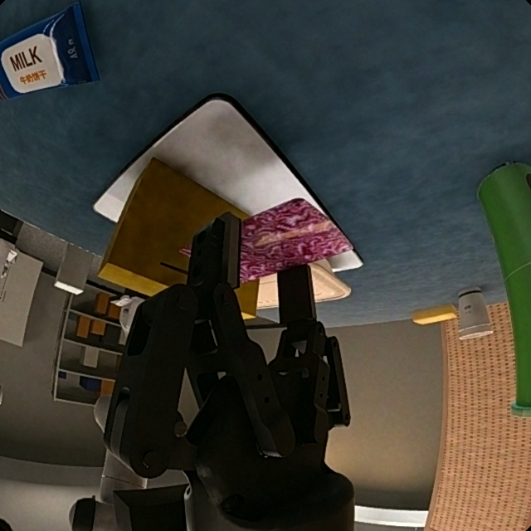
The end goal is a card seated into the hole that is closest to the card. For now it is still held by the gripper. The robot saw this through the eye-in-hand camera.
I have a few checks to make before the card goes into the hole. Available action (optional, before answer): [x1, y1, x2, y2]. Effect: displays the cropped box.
[100, 120, 390, 410]
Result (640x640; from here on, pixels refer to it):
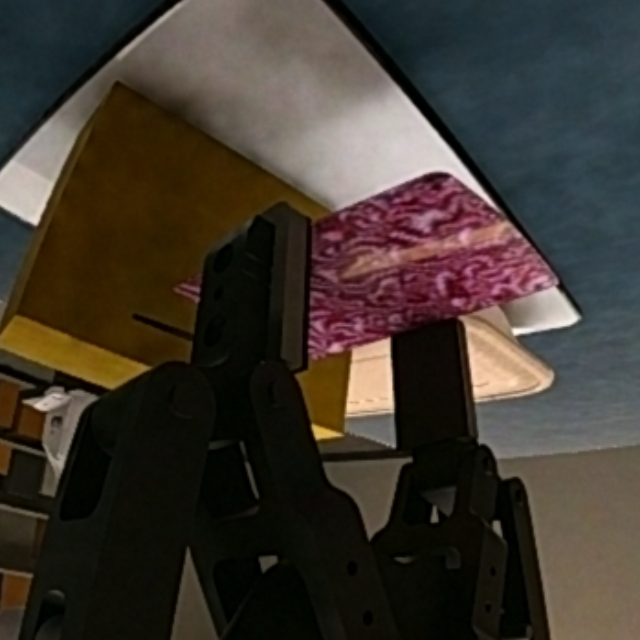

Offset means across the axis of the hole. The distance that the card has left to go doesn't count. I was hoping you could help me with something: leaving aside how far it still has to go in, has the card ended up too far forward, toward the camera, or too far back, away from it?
forward

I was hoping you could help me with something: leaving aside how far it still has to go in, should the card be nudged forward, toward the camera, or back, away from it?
back

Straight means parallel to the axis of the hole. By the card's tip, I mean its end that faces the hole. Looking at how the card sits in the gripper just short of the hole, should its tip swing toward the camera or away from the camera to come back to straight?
Its tip should swing 5.0° away from the camera.

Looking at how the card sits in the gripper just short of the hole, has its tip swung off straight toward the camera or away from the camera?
Its tip has swung 5.0° toward the camera.

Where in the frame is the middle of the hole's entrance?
x=207, y=343

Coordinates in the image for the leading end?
x=246, y=326

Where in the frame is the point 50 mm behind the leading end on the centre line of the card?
x=375, y=278

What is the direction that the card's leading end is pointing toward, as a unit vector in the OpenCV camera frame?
[-0.77, 0.24, 0.59]

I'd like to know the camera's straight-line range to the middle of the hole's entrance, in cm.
19.8 cm

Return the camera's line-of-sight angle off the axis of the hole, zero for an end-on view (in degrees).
32.8°

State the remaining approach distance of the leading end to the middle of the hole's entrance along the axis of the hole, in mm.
29 mm
